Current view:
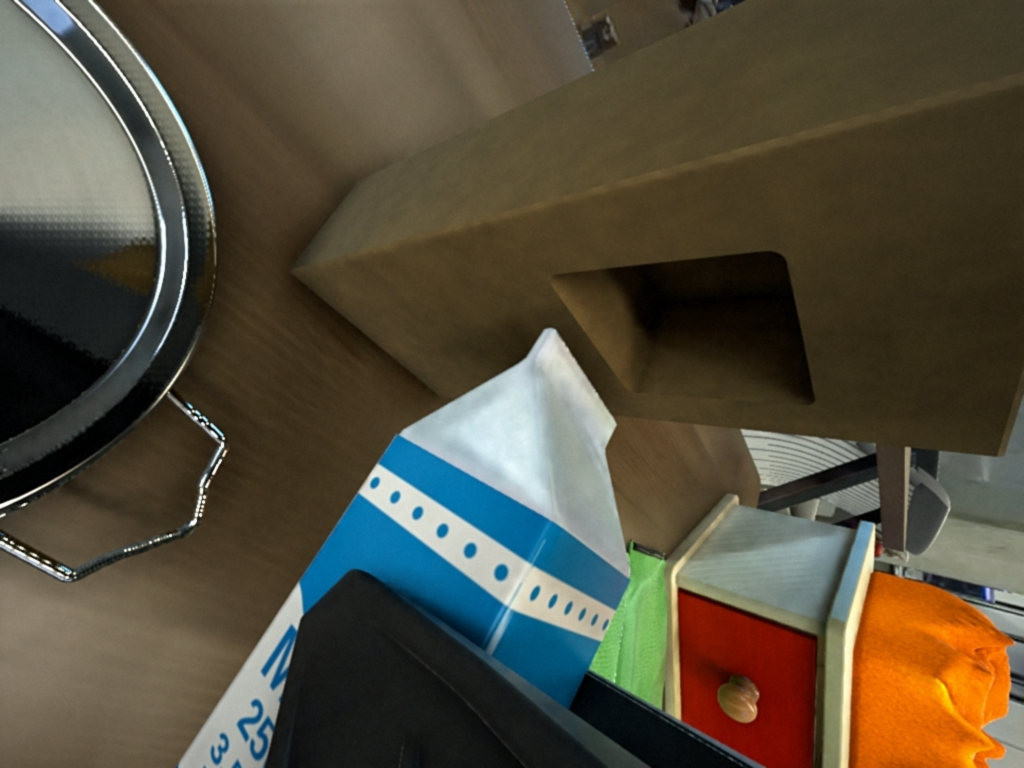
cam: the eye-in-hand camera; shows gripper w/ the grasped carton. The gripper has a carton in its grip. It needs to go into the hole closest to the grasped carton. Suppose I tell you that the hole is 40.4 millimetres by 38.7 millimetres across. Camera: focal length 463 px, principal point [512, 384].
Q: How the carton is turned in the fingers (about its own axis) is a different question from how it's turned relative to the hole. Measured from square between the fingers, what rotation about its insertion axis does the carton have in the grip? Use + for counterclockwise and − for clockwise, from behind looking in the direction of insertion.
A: -7°

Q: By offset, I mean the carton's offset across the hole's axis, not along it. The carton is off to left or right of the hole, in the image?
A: Left

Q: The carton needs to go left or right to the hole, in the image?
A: Right

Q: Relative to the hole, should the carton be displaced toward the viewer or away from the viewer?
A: Toward the viewer

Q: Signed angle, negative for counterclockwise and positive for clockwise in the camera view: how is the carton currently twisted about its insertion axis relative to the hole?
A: 7°

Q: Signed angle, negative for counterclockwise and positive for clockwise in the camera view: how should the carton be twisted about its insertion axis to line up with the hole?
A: -7°

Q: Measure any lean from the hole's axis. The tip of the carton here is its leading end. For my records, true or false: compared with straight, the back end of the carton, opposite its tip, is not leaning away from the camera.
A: False

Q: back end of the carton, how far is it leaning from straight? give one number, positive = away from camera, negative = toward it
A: +6°

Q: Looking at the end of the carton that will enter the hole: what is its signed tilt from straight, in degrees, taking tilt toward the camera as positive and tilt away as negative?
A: 6°

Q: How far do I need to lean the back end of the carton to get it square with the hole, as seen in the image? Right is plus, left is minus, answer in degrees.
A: 7°
